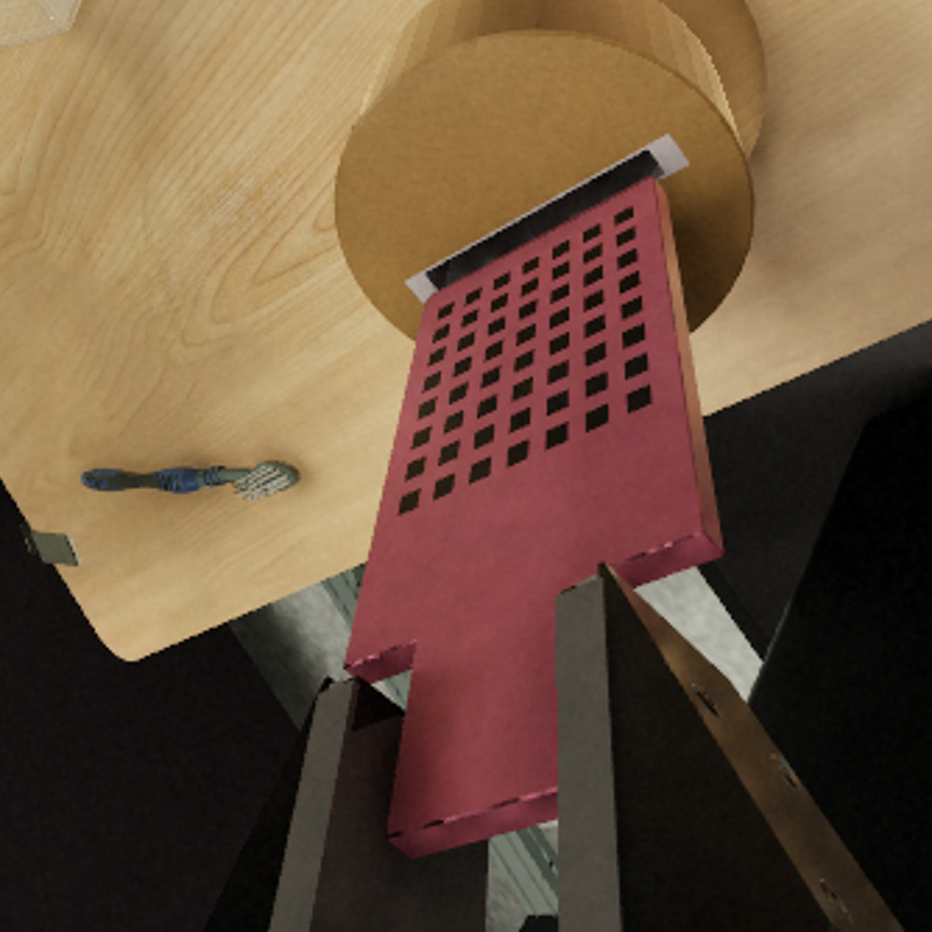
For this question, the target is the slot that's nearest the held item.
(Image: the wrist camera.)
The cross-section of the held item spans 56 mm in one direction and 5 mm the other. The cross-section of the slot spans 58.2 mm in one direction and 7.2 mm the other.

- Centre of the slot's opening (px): (539, 225)
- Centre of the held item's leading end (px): (540, 243)
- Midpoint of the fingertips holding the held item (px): (520, 700)
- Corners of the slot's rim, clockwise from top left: (423, 273), (647, 148), (666, 173), (442, 295)
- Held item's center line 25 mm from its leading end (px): (535, 319)
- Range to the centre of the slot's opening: 20.9 cm
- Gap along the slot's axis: 10 mm
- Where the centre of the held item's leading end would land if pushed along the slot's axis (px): (541, 215)

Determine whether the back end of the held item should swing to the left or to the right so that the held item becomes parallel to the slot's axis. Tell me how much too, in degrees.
0.7 degrees right

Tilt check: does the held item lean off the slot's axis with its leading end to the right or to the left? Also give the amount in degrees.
0.7 degrees right

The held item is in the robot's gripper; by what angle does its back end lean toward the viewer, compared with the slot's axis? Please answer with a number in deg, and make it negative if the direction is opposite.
1.1
